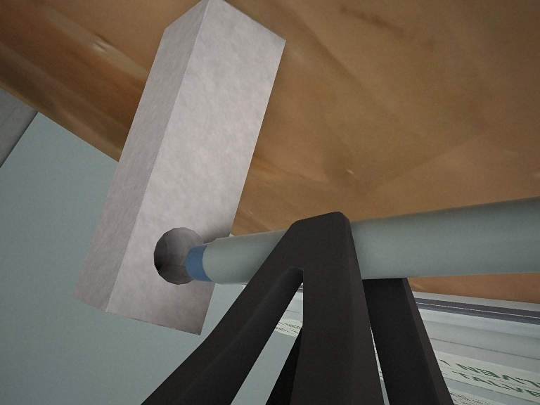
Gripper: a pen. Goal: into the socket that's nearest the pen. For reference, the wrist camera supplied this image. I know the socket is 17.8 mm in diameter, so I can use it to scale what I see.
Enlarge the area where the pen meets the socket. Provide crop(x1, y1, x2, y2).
crop(120, 190, 290, 360)
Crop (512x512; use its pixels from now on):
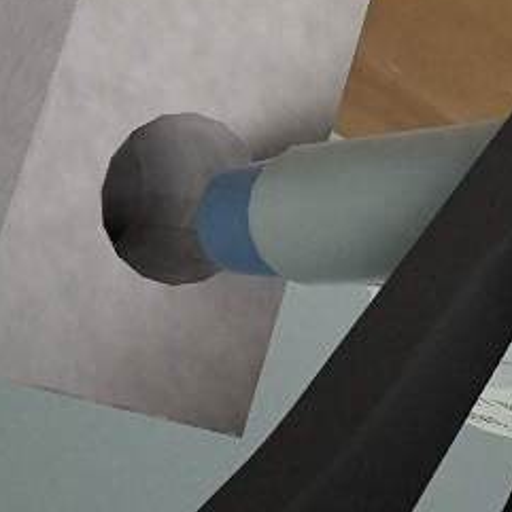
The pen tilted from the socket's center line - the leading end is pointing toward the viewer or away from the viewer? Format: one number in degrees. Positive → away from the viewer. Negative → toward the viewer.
-10
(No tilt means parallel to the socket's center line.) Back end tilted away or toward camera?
away
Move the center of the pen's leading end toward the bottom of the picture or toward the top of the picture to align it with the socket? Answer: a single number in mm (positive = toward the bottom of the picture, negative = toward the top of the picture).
-1.5
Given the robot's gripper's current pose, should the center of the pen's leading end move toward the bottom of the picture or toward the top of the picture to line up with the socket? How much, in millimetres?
up, 1.5 mm
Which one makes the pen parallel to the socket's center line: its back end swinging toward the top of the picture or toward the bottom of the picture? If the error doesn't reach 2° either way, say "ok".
down
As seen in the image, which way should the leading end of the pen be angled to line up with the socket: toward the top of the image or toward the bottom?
top
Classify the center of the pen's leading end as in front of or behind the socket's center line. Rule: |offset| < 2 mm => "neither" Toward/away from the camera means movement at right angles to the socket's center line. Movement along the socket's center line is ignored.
behind
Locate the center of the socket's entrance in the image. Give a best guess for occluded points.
(183, 198)
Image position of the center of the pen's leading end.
(240, 220)
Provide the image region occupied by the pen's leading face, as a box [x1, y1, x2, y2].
[196, 166, 282, 274]
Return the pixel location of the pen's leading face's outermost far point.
(283, 227)
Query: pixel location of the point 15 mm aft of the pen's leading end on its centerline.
(338, 212)
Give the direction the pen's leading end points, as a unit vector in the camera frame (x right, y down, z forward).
[-0.70, 0.13, 0.70]
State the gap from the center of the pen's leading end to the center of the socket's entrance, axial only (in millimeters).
9.0 mm
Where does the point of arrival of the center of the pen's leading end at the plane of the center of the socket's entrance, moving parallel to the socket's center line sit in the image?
(202, 215)
